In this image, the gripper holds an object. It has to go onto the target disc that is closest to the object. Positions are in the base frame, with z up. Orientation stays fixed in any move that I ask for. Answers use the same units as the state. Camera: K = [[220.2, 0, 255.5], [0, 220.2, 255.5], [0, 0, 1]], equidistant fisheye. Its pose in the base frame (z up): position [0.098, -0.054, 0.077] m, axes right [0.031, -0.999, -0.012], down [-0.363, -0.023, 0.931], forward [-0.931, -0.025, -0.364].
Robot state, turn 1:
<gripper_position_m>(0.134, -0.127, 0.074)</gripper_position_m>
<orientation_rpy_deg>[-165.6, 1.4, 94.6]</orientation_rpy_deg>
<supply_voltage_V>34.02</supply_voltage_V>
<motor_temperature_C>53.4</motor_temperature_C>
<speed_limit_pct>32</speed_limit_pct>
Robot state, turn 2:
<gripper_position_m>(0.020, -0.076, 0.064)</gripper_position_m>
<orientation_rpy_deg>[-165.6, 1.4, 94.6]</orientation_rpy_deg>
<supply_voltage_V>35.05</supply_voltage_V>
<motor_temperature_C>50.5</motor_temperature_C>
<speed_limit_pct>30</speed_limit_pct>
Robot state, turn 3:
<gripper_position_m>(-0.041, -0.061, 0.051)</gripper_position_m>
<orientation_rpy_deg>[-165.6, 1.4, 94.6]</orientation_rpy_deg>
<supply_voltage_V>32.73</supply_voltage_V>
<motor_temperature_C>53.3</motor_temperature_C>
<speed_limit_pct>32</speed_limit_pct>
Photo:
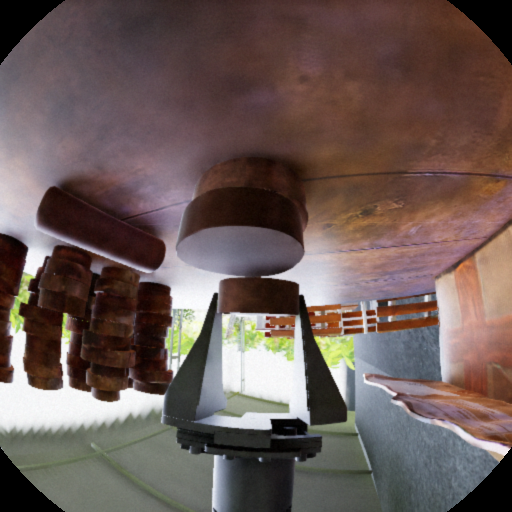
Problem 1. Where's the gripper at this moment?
(-0.041, -0.061, 0.051)
